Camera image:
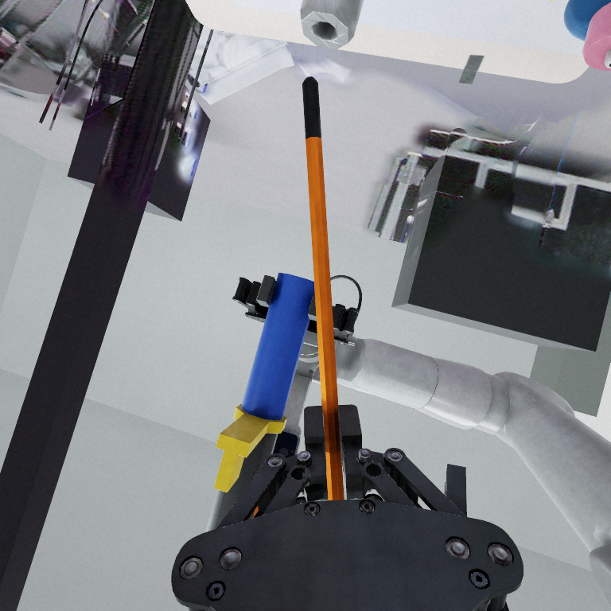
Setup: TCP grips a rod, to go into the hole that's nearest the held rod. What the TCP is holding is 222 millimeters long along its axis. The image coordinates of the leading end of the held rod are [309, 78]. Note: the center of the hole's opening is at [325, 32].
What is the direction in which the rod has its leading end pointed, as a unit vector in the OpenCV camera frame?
[-0.06, -1.00, 0.04]
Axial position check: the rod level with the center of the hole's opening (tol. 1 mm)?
No
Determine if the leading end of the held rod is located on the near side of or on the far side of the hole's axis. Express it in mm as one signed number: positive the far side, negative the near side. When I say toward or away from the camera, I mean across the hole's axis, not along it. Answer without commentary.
0
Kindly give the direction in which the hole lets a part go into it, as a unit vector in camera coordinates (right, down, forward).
[0.27, -0.96, 0.03]
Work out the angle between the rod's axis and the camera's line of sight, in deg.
58°
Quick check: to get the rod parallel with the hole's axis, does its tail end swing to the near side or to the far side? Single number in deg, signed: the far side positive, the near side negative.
+4
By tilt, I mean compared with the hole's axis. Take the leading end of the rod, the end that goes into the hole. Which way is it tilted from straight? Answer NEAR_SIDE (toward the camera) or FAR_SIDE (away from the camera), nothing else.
FAR_SIDE
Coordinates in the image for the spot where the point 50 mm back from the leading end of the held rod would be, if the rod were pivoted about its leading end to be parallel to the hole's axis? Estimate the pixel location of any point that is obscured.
[279, 187]
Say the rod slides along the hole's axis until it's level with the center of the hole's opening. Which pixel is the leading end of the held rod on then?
[323, 31]
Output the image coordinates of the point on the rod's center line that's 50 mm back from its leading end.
[316, 190]
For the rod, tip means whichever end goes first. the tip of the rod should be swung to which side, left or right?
right
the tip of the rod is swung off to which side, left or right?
left
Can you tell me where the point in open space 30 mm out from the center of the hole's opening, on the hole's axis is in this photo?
[306, 96]
